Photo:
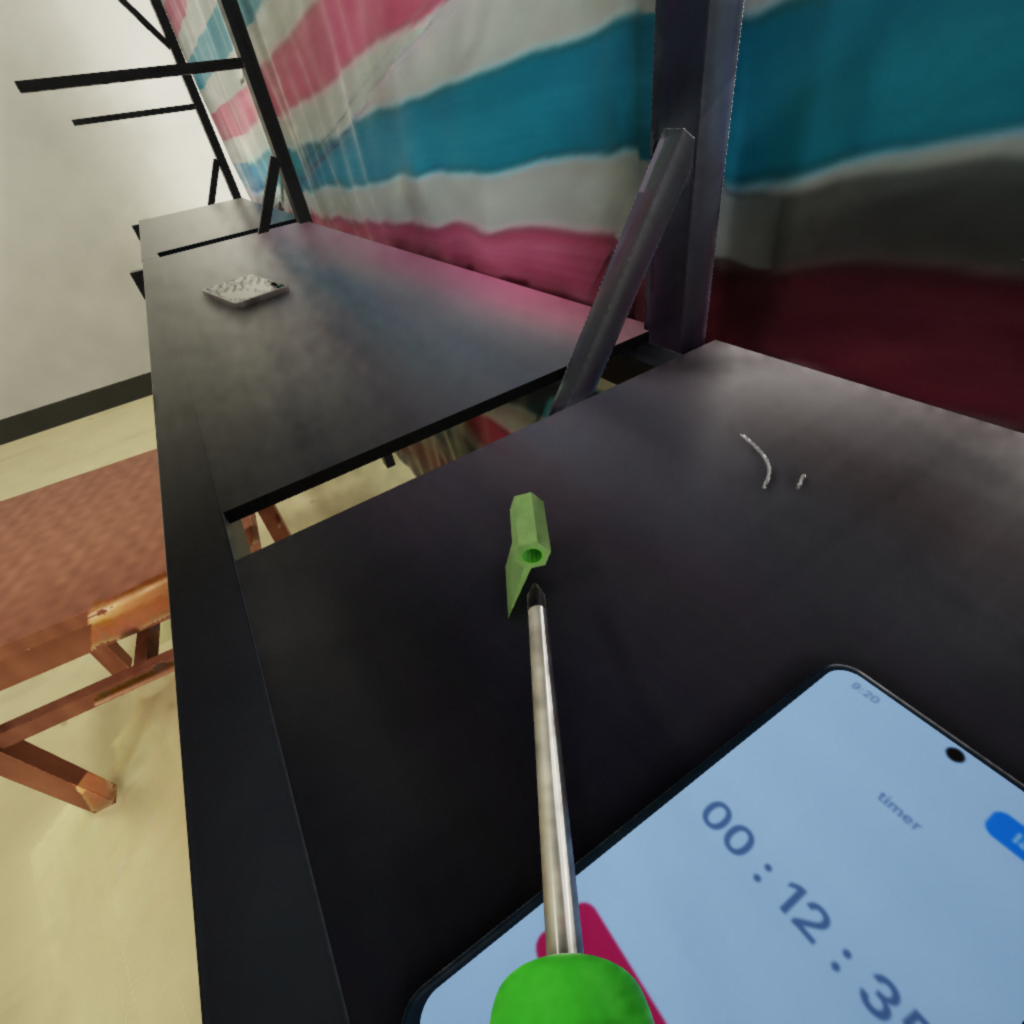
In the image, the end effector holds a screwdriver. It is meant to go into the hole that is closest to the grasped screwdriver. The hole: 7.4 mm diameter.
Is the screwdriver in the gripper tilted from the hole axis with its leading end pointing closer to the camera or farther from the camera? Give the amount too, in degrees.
15° farther
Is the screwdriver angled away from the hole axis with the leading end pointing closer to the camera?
no
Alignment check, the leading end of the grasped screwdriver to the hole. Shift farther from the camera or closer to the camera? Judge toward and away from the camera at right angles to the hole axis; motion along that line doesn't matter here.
farther
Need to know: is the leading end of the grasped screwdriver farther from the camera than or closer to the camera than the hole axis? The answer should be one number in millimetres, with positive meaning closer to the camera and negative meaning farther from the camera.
5.6
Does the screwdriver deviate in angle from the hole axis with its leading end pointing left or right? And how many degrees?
1° right
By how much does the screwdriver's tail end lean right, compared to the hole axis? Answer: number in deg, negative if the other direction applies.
-1
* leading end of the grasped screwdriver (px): (535, 585)
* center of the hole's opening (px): (532, 555)
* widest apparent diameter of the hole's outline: 19 px
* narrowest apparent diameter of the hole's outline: 14 px
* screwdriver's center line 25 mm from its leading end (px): (538, 630)
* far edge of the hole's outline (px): (532, 562)
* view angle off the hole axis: 45°
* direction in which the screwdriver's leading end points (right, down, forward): [0.00, -0.41, 0.91]
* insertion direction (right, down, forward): [-0.05, -0.63, 0.77]
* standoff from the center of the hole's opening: 19.8 mm
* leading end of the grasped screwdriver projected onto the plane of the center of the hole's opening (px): (530, 545)
